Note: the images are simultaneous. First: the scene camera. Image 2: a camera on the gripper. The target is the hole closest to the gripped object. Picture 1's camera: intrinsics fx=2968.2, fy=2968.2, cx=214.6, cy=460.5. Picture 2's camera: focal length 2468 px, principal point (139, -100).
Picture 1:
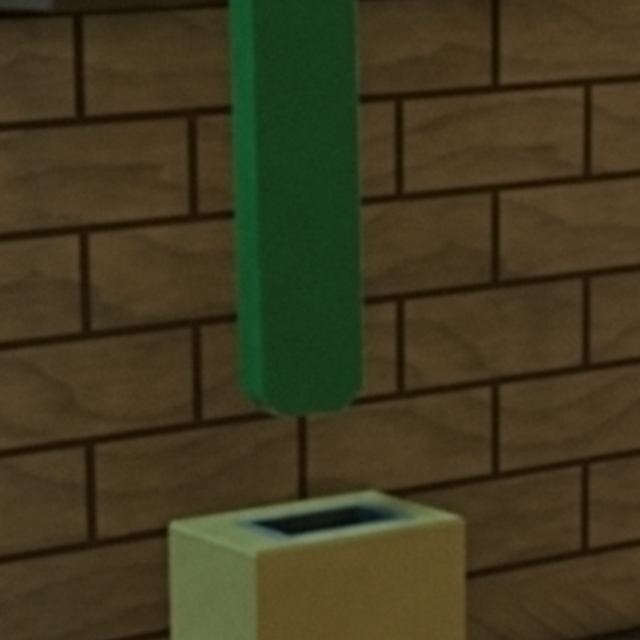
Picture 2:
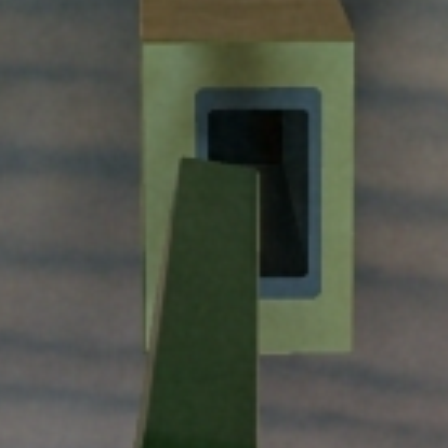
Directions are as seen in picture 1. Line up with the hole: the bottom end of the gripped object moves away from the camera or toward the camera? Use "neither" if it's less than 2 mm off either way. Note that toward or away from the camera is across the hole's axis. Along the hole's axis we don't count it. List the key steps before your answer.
Picture 1: leading end at (302, 411), hole at (324, 520)
Picture 2: leading end at (207, 230), hole at (258, 194)
Let g be the gap along the axis, d the offset away from picture 1's camera, and s the offset to the right in picture 1
s ≈ -2.2 mm
In picture 1 it looks 11.6 mm out along the axis: 0.98 g + 0.22 d = 11.6
In picture 2 it looks 2.0 mm out along the axis: 0.28 g - 0.67 d - 0.69 s = 2.0
Solving: g = 11.0 mm, d = 3.9 mm
=> Toward
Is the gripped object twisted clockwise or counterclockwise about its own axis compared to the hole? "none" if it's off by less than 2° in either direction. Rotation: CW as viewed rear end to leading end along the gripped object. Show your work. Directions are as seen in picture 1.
Across its leading end, its midline runs from (259, 414) to (345, 407)
Matched to the hole, that would run from (263, 415) to (341, 406)
So it's rolled about 10° clockwise
=> Clockwise
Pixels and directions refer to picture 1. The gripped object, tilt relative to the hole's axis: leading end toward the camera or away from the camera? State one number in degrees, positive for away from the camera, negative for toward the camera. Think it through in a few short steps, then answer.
If it were straight, the gripped object would be seen about 79° from end-on
It's seen about 83° from end-on
Its rear end leans 83 - 79 = 4° away from the camera, so its leading end points toward the camera
=> -4
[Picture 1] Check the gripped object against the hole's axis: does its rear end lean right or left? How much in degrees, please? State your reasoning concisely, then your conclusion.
Leading end at (302, 411)
30 mm back along its center line: (295, 126)
If it were straight, that would be at (299, 127)
The difference has a component of 3.3 px left
At about 9.59 px/mm, that's 3.3 / 9.59 = 0.3 mm
Its rear end leans asin(0.3 / 30) = 1° that way, so its leading end points right
=> 1° left
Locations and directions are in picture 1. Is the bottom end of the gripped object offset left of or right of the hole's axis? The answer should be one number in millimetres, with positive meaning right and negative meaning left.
-2.2
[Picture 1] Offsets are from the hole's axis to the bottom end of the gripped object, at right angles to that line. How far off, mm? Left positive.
2.2 mm
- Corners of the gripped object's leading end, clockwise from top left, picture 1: (248, 411), (334, 404), (357, 410), (270, 417)
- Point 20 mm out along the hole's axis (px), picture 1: (322, 333)
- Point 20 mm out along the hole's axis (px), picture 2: (272, 271)
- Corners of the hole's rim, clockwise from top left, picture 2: (207, 109), (309, 108), (308, 277), (208, 278)
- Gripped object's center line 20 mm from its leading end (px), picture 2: (200, 311)
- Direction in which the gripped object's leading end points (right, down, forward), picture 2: [0.05, -0.14, 0.99]
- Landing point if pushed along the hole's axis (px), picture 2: (202, 189)
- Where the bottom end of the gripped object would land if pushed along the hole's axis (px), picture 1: (304, 512)
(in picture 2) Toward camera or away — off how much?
1.0 mm toward the camera.
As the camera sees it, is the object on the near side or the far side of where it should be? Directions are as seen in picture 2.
the near side
